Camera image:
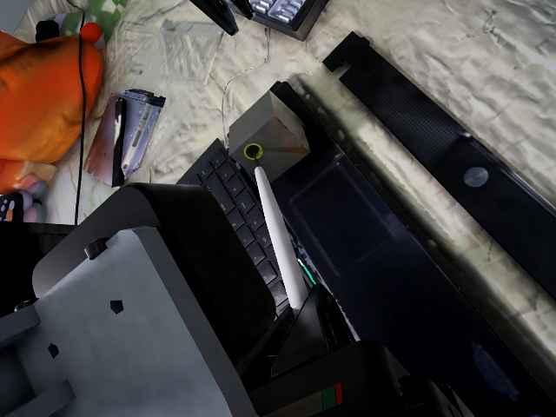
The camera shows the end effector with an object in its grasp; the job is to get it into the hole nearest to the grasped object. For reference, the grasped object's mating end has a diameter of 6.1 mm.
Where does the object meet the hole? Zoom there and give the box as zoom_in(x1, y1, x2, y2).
zoom_in(200, 100, 300, 200)
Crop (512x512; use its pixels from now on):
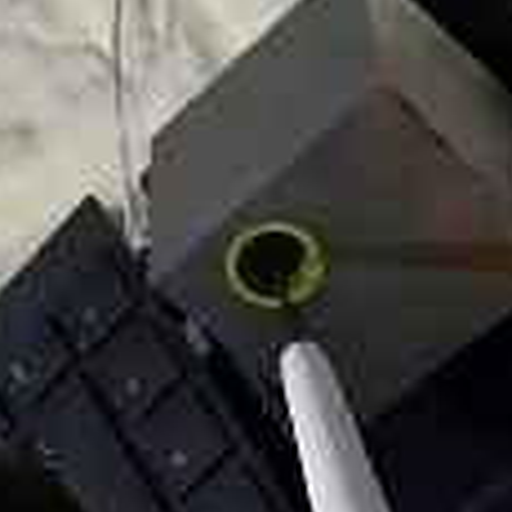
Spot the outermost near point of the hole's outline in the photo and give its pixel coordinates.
[271, 231]
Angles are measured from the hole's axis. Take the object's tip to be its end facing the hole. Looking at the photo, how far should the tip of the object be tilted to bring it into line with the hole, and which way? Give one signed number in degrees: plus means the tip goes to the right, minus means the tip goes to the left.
8°
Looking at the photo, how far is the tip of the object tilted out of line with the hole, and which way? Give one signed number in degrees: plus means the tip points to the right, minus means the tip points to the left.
-8°
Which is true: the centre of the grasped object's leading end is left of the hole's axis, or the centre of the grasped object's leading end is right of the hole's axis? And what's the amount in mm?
0.3 mm left
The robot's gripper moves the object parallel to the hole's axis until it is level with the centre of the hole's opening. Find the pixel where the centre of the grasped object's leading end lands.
[271, 255]
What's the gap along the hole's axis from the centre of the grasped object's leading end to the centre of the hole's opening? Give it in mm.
1.6 mm
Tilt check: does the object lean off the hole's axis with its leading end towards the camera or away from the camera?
Towards
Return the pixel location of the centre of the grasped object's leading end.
[272, 261]
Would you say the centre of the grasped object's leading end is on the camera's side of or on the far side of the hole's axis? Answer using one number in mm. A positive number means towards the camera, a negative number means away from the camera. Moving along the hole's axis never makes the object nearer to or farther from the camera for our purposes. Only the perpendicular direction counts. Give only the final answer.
1.7
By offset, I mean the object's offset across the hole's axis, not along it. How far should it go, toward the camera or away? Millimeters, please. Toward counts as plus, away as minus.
-1.7 mm
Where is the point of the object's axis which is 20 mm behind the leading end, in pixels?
[302, 359]
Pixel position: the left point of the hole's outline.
[234, 268]
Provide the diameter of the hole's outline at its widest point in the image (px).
78
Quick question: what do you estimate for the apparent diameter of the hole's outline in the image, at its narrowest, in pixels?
66
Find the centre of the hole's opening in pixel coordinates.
[274, 265]
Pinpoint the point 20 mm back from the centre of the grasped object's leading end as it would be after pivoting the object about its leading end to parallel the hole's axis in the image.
[279, 344]
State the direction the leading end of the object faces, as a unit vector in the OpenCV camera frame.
[-0.25, -0.76, 0.59]
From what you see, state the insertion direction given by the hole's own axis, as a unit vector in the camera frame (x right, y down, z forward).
[-0.11, -0.69, 0.72]
